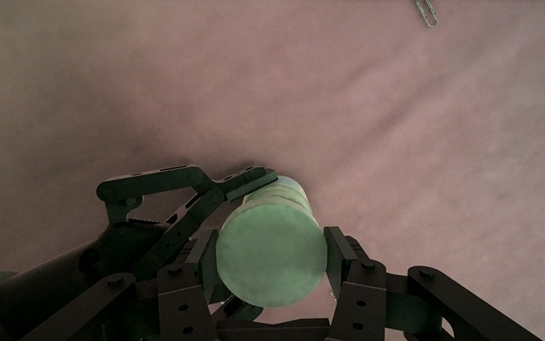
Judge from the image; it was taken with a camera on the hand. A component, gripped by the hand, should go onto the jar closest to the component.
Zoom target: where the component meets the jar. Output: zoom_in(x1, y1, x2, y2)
zoom_in(190, 130, 360, 300)
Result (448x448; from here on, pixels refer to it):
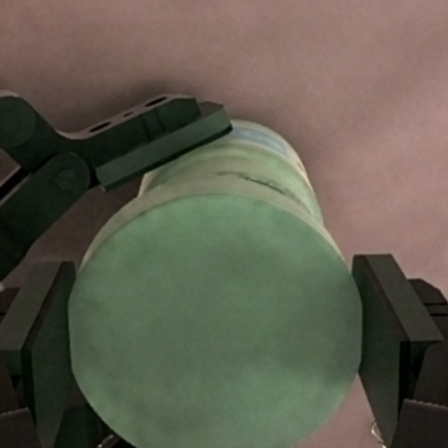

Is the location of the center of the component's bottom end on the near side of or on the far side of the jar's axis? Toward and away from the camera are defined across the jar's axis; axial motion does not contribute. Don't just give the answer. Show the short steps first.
Leading end at (213, 305), jar at (226, 263)
Gap along the axis ≈ 29.4 mm
Pushed straight on, it lands at (212, 247)
Its miss has a component of 17.0 px to the near side
Scale that way ≈ 3.98 px/mm
Offset = 17.0 / 3.98 = 4.3 mm
So: Near side

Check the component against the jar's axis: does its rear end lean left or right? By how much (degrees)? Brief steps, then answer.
Leading end at (213, 305)
10 mm back along its center line: (213, 329)
If it were straight, that would be at (213, 330)
The difference has a component of 0.4 px left
At about 5.39 px/mm, that's 0.4 / 5.39 = 0.1 mm
Its rear end leans asin(0.1 / 10) = 1° that way, so its leading end points right
So: Left, 1°
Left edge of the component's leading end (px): (75, 309)
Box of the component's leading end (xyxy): [75, 173, 351, 428]
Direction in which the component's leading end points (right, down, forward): [0.00, -0.21, 0.98]
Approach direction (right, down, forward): [-0.01, -0.22, 0.98]
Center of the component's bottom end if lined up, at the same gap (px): (230, 324)
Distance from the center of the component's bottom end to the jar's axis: 5.3 mm
